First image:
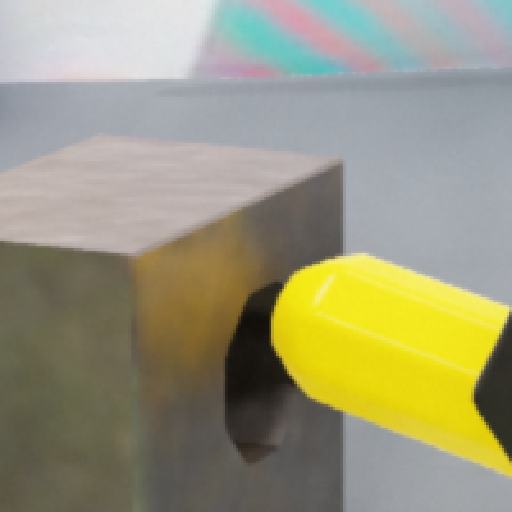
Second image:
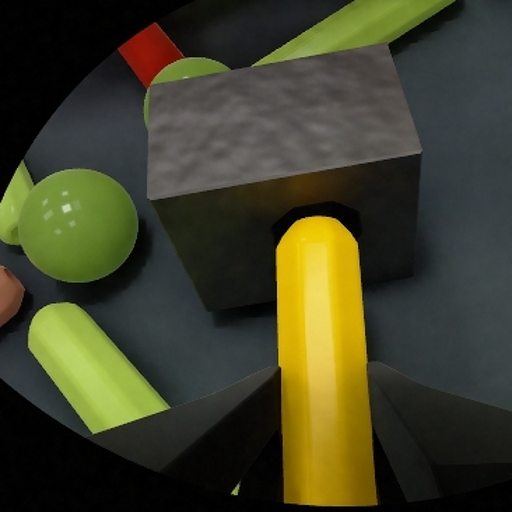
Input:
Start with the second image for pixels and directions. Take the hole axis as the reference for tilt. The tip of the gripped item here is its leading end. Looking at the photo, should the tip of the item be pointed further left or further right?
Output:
It should be pointed further left.
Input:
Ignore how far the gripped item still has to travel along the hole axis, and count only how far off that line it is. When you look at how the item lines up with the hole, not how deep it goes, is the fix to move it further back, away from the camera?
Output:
Yes
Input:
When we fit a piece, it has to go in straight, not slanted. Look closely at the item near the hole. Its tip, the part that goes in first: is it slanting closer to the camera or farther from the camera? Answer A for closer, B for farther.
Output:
A
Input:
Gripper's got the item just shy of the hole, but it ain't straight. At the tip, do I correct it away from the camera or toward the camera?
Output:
Away
